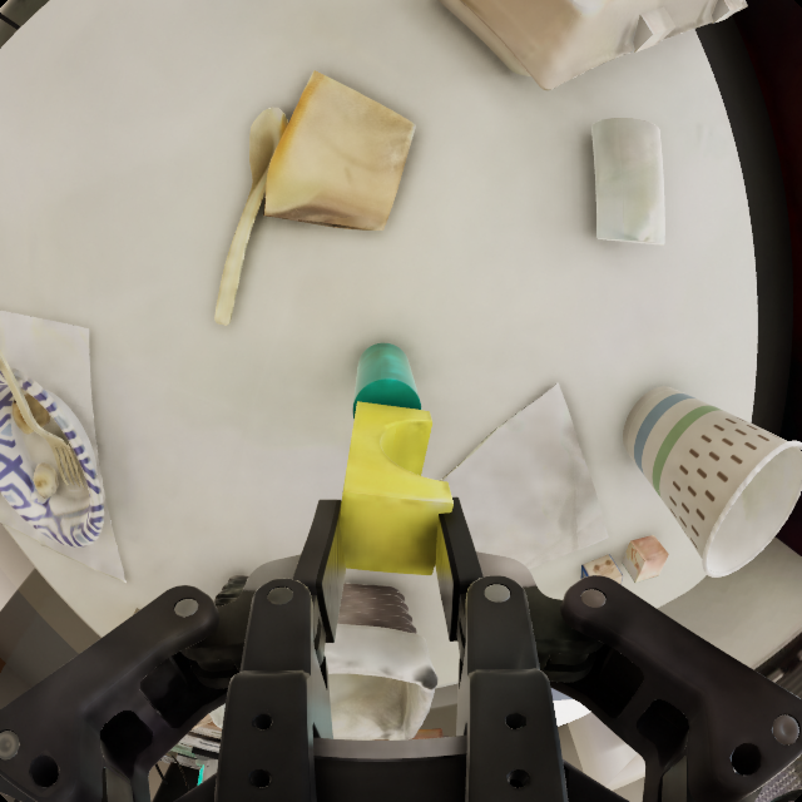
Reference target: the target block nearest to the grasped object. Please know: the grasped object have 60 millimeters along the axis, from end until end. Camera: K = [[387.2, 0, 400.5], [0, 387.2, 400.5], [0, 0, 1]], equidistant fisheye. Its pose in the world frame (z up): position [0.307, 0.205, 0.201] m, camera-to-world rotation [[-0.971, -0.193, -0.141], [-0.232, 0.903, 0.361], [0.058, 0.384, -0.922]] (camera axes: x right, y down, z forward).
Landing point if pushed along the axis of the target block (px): x=388, y=434

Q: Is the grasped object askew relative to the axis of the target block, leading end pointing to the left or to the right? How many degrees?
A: 1° right
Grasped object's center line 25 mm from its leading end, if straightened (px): x=390, y=471
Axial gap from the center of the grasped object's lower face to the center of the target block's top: 3 mm

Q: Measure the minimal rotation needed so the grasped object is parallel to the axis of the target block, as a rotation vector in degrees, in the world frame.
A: [0, -1, 0]

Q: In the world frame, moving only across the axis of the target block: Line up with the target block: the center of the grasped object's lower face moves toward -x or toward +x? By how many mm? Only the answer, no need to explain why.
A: 3 mm +x
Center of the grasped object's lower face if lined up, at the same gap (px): x=387, y=415

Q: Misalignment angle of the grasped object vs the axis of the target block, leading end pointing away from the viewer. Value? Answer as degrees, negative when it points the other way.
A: 0

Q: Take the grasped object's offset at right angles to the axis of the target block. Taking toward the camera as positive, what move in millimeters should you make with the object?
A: 10 mm

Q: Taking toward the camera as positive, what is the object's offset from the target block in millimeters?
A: -10 mm

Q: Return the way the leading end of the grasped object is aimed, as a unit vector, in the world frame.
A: [-0.02, 0.00, -1.00]

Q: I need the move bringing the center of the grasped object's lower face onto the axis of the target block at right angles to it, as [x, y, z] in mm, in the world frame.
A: [2.7, -10.1, 0.0]
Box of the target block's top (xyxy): [352, 379, 421, 442]
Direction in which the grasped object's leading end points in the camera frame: [-0.04, -0.38, 0.92]
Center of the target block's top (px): x=387, y=412

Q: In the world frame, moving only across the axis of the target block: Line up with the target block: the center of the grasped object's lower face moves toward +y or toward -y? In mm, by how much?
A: 10 mm -y
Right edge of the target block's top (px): x=422, y=410
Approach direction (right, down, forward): [-0.06, -0.38, 0.92]

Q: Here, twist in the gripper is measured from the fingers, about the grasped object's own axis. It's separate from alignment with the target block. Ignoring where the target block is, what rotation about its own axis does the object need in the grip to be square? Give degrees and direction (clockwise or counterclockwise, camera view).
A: 10° counterclockwise
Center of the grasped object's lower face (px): x=388, y=438
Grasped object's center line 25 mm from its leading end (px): x=389, y=471
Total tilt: 1°
